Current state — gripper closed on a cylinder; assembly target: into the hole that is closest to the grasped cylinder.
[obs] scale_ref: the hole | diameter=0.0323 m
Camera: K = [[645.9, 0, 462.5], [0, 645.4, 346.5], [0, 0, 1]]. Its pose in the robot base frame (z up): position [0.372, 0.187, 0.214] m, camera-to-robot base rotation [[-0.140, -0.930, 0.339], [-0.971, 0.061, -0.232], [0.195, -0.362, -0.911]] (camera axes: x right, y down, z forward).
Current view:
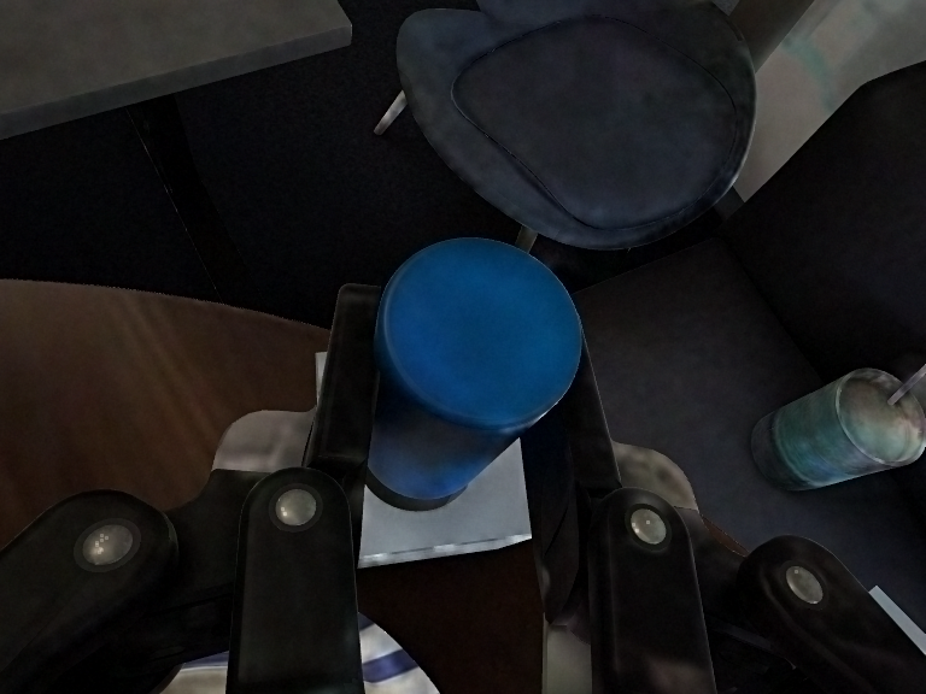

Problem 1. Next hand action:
Move the cylinder 1.3 mm right and 2.1 mm up in the image. Then slide it straight in.

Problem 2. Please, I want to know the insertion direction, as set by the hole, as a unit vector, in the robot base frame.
[0.00, 0.00, -1.00]

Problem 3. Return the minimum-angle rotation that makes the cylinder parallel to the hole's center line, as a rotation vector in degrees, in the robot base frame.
[0, -1, 0]

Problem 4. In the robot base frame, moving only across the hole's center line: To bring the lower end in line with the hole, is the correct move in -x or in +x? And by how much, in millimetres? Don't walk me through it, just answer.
+x, 1.9 mm

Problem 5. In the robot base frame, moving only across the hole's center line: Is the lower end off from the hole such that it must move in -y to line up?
Yes
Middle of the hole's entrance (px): (417, 446)
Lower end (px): (424, 433)
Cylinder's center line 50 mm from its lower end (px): (469, 351)
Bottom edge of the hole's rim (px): (415, 511)
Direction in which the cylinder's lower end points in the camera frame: [-0.19, 0.37, 0.91]
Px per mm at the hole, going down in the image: 3.9
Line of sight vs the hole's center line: 15°
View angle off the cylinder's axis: 16°

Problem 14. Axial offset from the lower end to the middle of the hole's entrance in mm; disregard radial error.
Hard to tell when looking along the axis: about 15 to 33 mm. A side view would settle it.
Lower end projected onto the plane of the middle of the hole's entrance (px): (412, 454)
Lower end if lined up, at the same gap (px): (430, 424)
